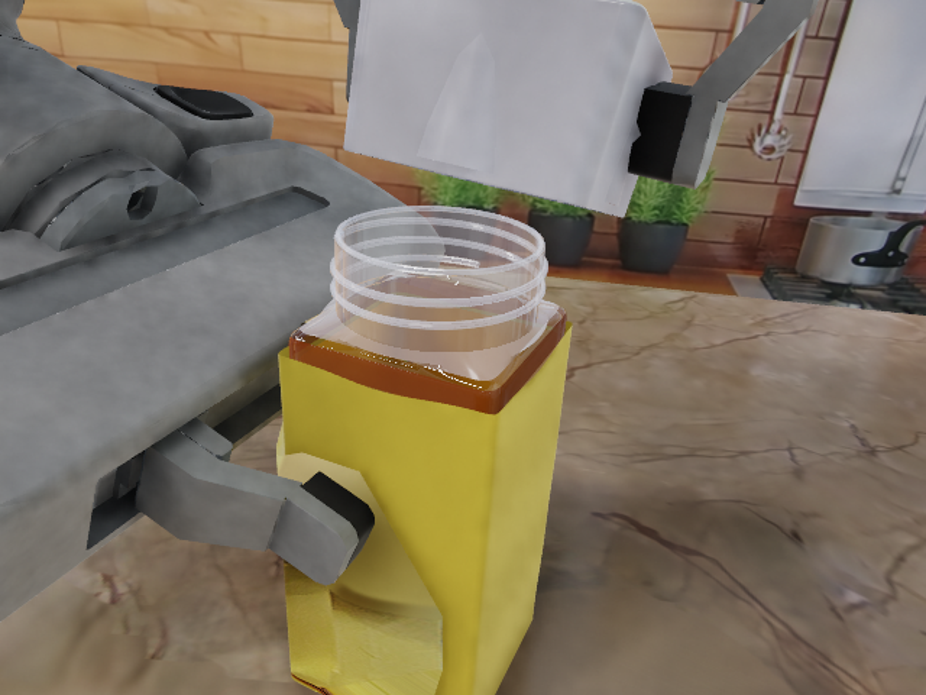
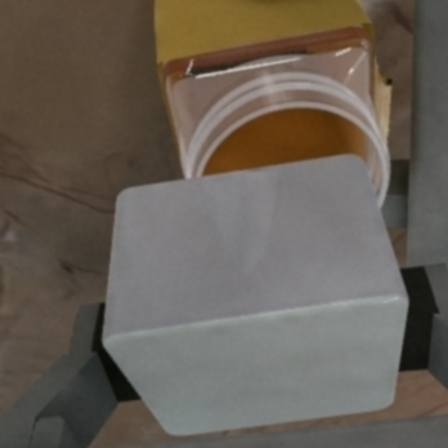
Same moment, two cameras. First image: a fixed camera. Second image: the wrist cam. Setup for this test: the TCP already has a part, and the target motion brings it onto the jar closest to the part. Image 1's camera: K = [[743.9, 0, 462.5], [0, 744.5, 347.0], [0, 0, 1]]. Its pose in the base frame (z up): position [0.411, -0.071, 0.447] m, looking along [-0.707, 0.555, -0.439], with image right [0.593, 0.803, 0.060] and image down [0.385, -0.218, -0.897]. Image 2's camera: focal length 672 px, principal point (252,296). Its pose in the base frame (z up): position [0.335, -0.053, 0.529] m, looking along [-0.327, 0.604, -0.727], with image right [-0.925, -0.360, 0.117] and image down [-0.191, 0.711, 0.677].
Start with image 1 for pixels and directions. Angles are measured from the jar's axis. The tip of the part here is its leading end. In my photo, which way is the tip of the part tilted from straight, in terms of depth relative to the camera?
Toward the camera

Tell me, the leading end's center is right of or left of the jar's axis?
Right

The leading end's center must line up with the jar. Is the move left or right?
Left

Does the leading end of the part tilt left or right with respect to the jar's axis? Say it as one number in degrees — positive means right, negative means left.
-10

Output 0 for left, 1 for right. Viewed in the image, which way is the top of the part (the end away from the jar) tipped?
1

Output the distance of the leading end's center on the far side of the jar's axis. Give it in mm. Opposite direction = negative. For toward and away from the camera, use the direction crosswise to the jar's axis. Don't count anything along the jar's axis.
-2

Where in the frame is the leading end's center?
(495,186)

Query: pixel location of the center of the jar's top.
(440,233)

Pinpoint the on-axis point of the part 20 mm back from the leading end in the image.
(517,93)

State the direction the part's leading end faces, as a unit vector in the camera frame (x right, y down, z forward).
[-0.23, 0.95, 0.21]

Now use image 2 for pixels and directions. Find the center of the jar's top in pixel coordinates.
(291,194)

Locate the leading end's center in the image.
(252,242)

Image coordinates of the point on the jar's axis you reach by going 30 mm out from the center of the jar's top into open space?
(314,276)

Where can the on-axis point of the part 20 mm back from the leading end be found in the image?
(261,318)

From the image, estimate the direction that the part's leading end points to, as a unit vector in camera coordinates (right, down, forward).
[-0.09, -0.86, 0.50]

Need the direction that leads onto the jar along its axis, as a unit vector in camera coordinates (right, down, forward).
[-0.12, -0.68, 0.73]

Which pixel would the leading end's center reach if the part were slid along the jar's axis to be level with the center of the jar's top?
(247,211)

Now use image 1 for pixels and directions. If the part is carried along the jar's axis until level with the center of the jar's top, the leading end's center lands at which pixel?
(490,239)
